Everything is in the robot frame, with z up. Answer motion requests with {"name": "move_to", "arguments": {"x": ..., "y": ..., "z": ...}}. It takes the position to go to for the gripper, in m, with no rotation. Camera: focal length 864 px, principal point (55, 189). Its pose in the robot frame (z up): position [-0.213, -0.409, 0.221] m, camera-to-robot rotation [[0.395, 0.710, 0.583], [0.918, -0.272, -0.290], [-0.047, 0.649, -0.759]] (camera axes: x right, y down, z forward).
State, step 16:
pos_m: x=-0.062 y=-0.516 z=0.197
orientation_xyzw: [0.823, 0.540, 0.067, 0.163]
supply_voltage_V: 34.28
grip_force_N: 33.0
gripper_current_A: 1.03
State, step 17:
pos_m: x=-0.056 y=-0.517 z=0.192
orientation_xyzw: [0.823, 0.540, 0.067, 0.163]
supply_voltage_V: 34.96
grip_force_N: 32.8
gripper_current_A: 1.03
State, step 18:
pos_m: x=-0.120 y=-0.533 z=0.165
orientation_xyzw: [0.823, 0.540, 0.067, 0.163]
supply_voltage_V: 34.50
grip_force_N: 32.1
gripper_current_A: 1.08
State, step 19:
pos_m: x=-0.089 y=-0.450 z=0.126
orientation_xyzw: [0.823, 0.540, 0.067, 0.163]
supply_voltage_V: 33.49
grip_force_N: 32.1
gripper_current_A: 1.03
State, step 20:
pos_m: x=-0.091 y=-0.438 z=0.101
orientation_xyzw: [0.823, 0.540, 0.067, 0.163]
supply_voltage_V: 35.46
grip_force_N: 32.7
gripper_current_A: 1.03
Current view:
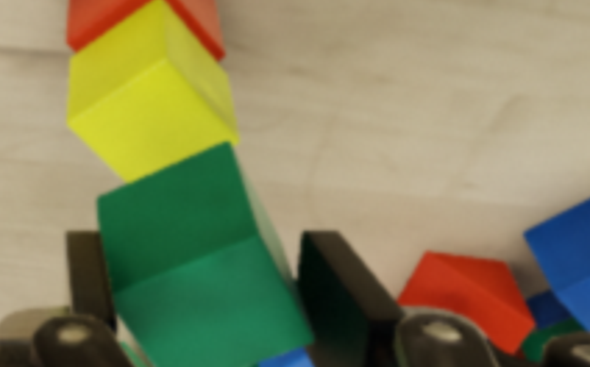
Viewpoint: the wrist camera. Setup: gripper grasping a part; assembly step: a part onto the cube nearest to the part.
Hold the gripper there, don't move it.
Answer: {"name": "move_to", "arguments": {"x": -0.091, "y": -0.438, "z": 0.101}}
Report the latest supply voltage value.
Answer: 35.46 V
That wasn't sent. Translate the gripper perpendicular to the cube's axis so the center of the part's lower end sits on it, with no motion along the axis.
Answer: {"name": "move_to", "arguments": {"x": -0.093, "y": -0.444, "z": 0.101}}
